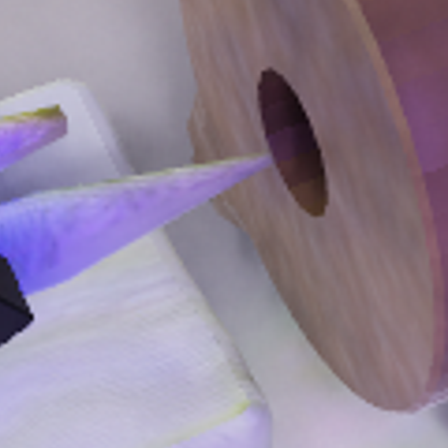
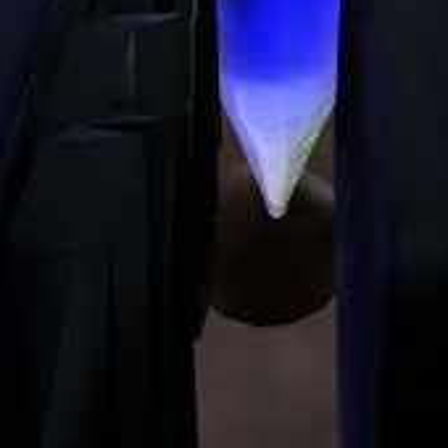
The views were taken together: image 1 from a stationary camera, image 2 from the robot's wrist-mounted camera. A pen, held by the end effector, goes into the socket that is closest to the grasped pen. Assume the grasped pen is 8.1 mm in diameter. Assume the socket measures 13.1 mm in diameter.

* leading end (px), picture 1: (269, 158)
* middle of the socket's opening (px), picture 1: (291, 143)
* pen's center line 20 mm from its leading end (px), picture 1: (49, 237)
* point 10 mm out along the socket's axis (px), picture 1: (181, 185)
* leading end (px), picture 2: (276, 210)
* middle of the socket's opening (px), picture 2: (266, 241)
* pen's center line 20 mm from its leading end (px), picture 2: (278, 74)
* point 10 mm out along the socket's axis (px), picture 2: (264, 180)
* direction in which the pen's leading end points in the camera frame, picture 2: [0.01, 0.60, 0.80]
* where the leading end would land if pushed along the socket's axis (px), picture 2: (276, 220)
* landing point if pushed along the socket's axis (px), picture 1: (287, 151)
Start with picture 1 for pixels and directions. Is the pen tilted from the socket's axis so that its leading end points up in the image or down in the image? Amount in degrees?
down, 1°
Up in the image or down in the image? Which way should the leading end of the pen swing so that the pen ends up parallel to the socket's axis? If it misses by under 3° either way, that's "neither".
neither
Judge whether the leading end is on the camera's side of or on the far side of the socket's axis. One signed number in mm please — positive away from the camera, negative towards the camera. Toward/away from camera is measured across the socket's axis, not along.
1.8
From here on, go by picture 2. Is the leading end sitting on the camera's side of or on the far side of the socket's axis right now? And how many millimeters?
far side, 1.7 mm
